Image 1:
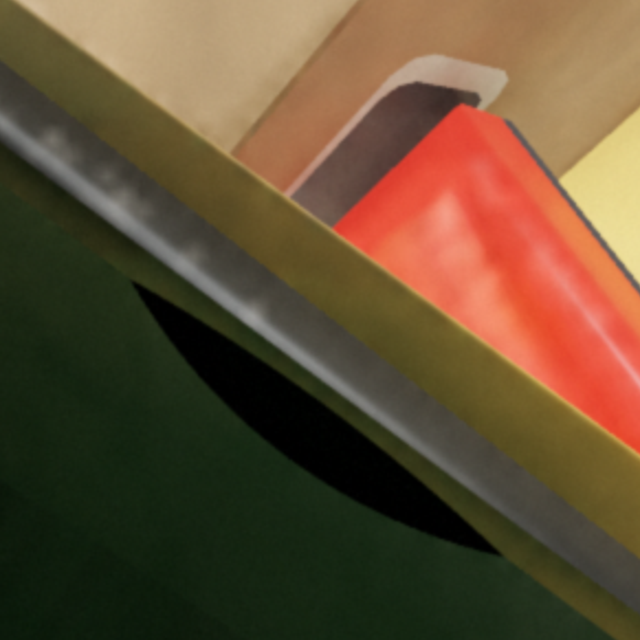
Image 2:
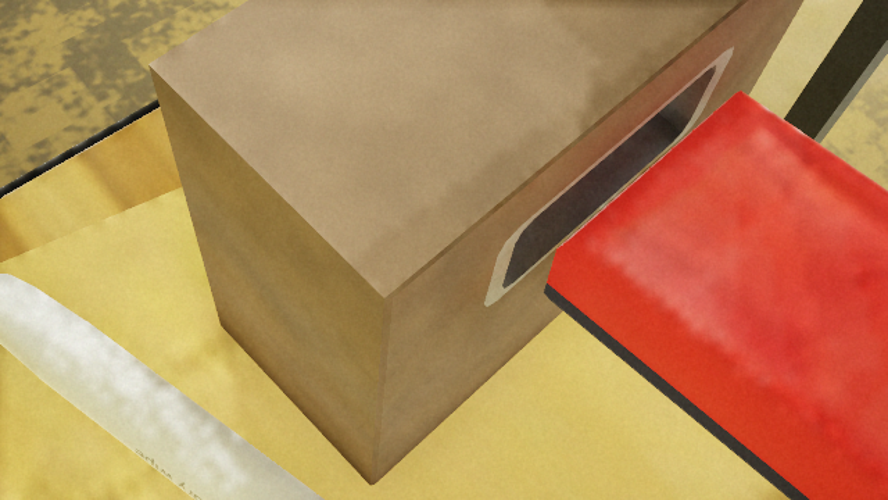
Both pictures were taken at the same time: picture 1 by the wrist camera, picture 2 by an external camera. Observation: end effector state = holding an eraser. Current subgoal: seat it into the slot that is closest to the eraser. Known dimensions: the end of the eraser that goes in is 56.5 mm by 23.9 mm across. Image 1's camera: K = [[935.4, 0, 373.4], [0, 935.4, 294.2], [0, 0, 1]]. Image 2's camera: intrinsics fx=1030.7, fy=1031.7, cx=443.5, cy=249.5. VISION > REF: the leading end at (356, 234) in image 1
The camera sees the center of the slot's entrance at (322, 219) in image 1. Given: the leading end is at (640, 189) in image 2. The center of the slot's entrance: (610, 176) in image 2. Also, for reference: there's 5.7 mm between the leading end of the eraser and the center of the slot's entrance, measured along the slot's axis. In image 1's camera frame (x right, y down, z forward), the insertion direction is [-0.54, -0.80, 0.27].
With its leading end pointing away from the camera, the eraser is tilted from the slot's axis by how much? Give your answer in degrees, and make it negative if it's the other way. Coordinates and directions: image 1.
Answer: 4.4
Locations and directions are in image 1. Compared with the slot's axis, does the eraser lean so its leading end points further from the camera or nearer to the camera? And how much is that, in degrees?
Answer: 4.4° further
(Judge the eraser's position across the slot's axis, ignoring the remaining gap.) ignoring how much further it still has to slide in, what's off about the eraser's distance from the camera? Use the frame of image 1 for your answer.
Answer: it's too close
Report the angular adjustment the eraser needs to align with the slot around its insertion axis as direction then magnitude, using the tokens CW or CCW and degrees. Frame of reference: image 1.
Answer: CCW 3.4
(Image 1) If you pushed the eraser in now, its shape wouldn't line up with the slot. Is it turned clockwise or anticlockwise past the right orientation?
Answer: It's turned clockwise past it.
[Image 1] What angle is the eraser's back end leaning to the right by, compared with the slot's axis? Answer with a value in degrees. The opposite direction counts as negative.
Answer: -0.7
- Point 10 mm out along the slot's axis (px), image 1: (355, 269)
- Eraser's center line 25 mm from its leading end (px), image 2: (741, 265)
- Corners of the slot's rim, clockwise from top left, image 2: (518, 232), (722, 57), (683, 132), (499, 295)
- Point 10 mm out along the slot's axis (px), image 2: (647, 209)
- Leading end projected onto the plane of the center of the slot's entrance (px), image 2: (619, 170)
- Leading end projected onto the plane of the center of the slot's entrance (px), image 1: (337, 206)
